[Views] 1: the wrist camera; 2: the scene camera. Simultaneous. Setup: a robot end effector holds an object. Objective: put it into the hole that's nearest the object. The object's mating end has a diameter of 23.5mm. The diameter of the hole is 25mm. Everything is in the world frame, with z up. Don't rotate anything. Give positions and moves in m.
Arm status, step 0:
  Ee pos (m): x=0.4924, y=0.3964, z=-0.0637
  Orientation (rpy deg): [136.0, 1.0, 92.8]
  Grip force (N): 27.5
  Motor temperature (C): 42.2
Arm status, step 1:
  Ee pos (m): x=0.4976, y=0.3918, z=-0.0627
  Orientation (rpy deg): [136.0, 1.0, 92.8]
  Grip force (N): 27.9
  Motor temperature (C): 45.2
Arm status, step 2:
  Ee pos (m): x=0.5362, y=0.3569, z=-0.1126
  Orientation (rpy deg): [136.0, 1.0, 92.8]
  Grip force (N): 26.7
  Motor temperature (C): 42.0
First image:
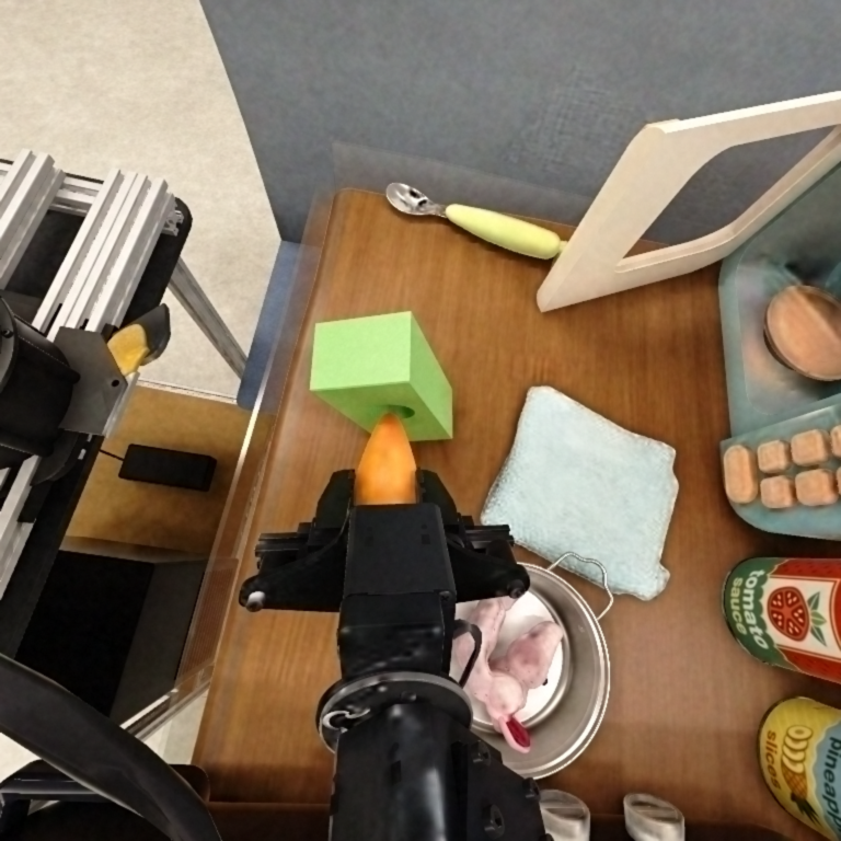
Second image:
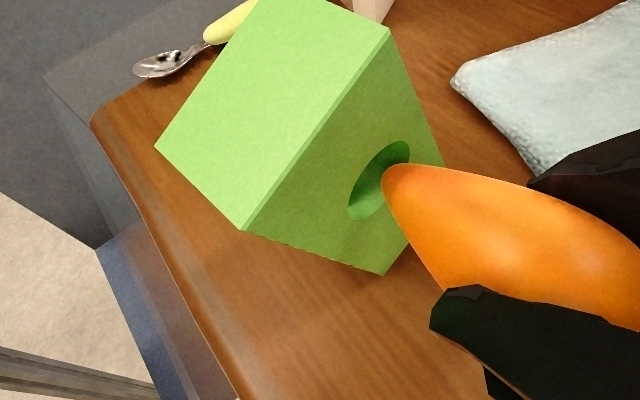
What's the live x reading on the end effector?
0.5362

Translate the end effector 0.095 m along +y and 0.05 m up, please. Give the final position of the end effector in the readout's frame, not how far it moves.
x=0.5362, y=0.4519, z=-0.0626
